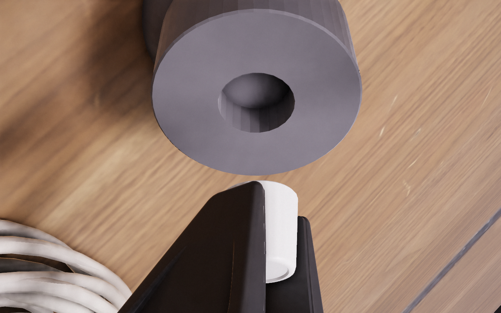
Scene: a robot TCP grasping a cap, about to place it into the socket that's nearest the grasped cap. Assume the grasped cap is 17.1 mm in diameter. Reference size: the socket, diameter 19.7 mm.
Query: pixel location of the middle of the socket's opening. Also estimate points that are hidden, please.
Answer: [256, 104]

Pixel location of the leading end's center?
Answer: [258, 198]

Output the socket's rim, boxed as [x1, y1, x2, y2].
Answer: [218, 72, 295, 132]

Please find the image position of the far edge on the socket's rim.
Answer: [257, 132]

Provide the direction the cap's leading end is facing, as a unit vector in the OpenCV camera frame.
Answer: [-0.01, -0.84, 0.54]

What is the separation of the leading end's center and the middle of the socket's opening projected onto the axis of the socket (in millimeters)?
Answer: 31 mm

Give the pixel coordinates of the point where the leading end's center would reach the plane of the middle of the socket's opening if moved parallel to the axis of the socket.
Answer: [256, 108]

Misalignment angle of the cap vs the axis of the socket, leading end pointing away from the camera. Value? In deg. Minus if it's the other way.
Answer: -13

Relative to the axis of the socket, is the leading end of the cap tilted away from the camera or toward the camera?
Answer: Toward

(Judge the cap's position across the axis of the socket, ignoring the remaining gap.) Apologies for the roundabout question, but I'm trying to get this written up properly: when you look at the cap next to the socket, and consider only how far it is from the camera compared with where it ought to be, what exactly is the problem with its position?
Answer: It's too far from the camera

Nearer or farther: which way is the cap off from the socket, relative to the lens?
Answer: Farther
